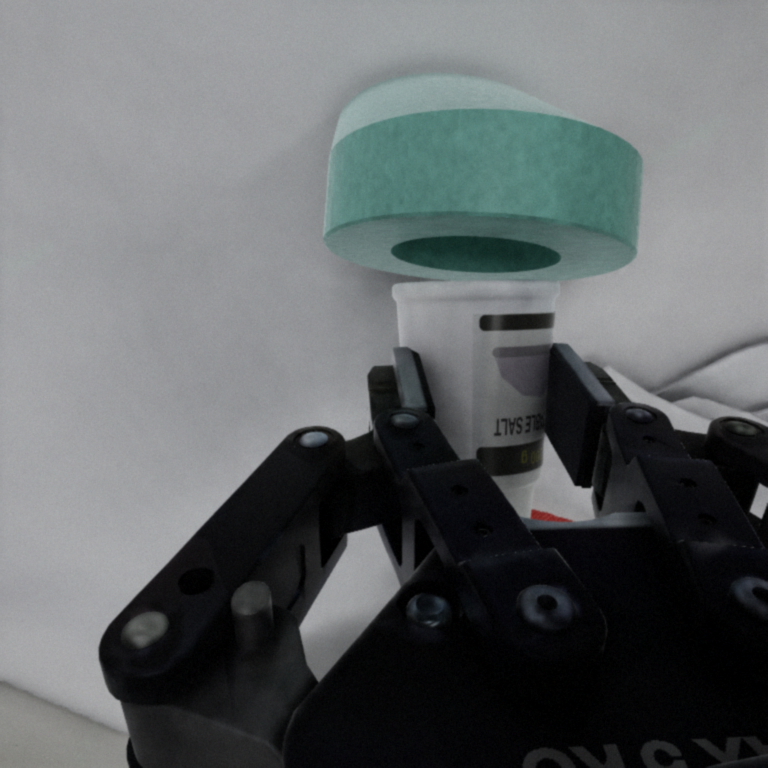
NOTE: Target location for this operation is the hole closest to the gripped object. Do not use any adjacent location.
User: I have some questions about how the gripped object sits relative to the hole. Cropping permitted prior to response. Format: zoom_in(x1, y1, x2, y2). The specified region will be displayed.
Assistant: zoom_in(370, 240, 690, 560)
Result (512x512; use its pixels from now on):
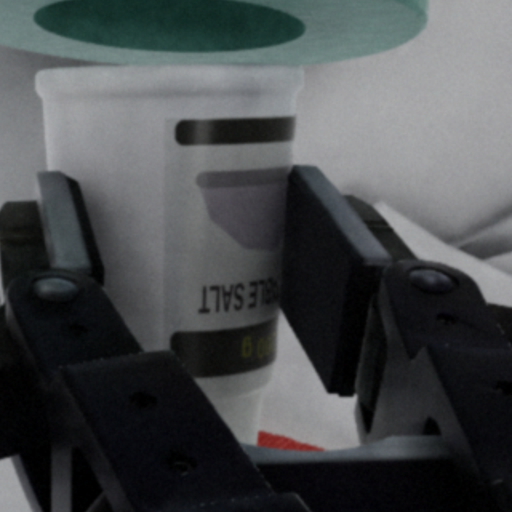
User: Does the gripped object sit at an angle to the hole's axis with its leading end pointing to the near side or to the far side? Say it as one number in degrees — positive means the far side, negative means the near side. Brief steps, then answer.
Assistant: If it were straight, the gripped object would be seen about 80° from end-on
It's seen about 89° from end-on
Its rear end leans 89 - 80 = 9° to the far side, so its leading end points to the near side
=> -9
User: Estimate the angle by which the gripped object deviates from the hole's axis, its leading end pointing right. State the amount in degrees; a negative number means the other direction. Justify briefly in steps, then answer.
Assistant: Leading end at (167, 65)
30 mm back along its center line: (164, 241)
If it were straight, that would be at (154, 243)
The difference has a component of 10.5 px right
At about 5.93 px/mm, that's 10.5 / 5.93 = 1.8 mm
Its rear end leans asin(1.8 / 30) = 3° that way, so its leading end points left
=> -3
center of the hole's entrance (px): (166, 26)
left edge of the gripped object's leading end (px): (36, 66)
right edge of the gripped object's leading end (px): (303, 64)
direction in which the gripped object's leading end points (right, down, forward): [-0.01, -0.99, -0.15]
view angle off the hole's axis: 78°
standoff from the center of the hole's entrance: 6.4 mm
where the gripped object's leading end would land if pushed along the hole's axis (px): (170, 27)
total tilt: 10°
